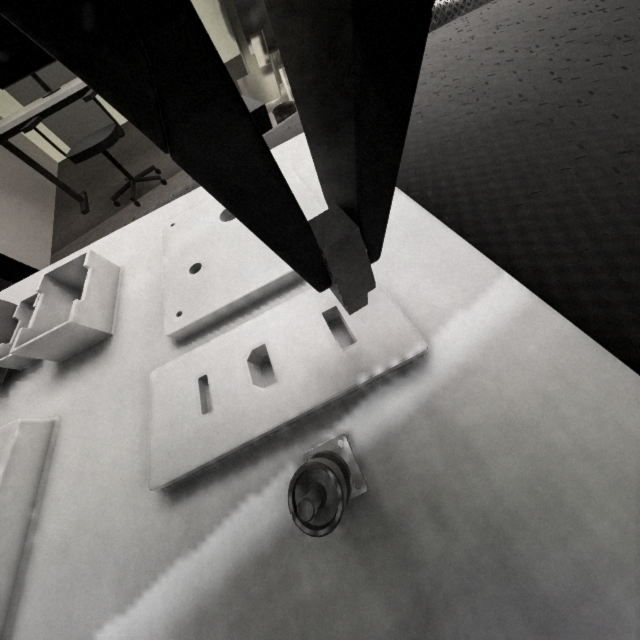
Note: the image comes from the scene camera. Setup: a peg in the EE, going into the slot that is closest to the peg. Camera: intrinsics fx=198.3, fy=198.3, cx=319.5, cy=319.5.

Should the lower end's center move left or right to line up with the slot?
Left

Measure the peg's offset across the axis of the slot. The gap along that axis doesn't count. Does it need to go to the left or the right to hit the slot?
left

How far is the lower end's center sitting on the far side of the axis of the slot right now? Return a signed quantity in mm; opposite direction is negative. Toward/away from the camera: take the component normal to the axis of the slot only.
2.3

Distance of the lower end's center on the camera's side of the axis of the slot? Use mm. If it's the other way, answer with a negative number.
-2.3

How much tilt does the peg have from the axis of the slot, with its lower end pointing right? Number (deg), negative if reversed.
0

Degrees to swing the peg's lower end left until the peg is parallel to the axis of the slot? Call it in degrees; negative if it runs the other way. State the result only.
0
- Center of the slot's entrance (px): [338, 326]
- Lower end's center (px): [343, 289]
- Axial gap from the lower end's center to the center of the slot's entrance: 21.7 mm
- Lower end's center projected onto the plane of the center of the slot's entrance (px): [349, 318]
